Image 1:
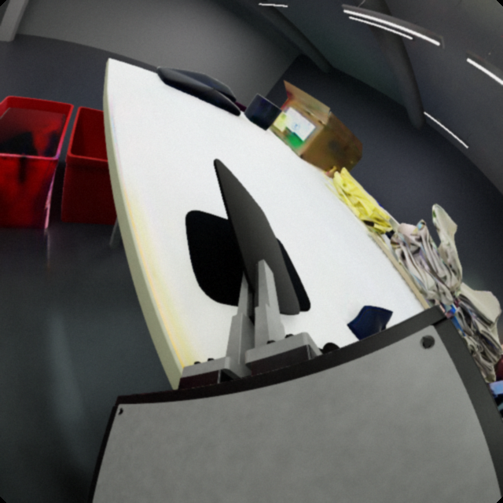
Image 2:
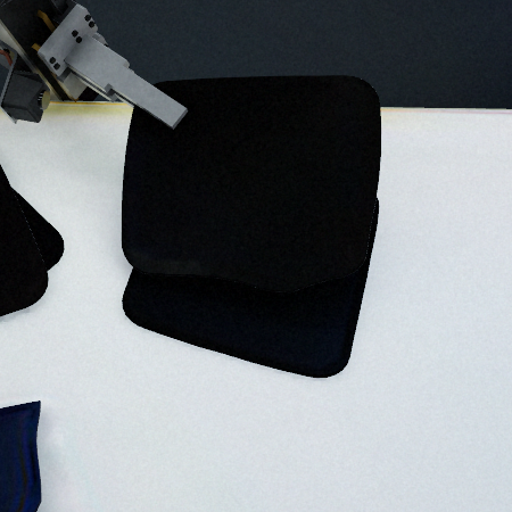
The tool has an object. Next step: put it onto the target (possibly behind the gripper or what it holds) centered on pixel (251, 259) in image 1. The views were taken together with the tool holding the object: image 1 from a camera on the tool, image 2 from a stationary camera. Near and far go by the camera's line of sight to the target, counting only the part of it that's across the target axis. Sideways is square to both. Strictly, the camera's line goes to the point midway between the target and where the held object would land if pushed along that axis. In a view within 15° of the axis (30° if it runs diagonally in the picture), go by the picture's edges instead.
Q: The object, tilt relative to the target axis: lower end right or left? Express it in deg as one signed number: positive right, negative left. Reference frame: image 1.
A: -22
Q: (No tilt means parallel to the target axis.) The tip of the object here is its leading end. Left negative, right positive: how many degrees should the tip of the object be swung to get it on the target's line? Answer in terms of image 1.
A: 22°
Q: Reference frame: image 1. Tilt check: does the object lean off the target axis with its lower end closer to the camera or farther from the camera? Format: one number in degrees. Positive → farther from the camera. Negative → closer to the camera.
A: -13
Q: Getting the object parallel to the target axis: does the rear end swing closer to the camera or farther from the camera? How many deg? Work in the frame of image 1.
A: Closer, 13°
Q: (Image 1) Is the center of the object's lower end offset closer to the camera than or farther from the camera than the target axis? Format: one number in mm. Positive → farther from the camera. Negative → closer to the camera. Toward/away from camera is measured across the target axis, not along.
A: -19.6
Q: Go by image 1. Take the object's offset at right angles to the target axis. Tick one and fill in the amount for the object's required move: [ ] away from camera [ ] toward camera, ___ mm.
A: Away from camera, 19.6 mm
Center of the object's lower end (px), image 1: (260, 242)
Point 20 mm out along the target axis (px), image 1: (262, 246)
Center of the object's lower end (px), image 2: (246, 178)
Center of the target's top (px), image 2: (255, 246)
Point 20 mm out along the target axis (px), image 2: (258, 222)
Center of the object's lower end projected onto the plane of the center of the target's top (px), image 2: (241, 218)
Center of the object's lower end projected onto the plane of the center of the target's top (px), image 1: (240, 265)
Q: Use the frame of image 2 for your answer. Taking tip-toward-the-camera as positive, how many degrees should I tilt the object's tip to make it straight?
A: 24 degrees
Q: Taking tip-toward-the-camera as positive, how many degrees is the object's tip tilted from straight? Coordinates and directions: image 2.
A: -24 degrees
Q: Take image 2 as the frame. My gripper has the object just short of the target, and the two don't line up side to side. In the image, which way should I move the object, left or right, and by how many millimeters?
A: Right, 8.9 mm
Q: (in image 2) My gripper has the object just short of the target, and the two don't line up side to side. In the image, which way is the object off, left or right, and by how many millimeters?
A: Left, 8.9 mm
